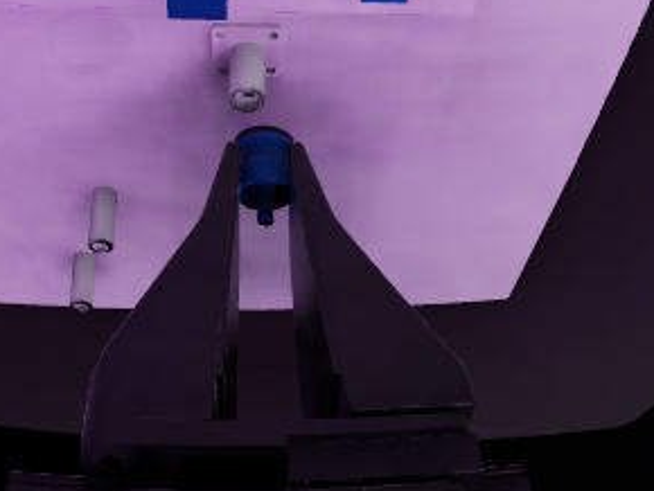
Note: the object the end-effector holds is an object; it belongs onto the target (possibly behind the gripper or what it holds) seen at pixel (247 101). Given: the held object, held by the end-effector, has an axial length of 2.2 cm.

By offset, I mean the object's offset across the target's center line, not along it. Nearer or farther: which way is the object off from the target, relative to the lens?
Farther
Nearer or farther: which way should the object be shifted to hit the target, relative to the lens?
Nearer
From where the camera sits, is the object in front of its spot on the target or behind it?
behind
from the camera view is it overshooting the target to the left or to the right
to the right
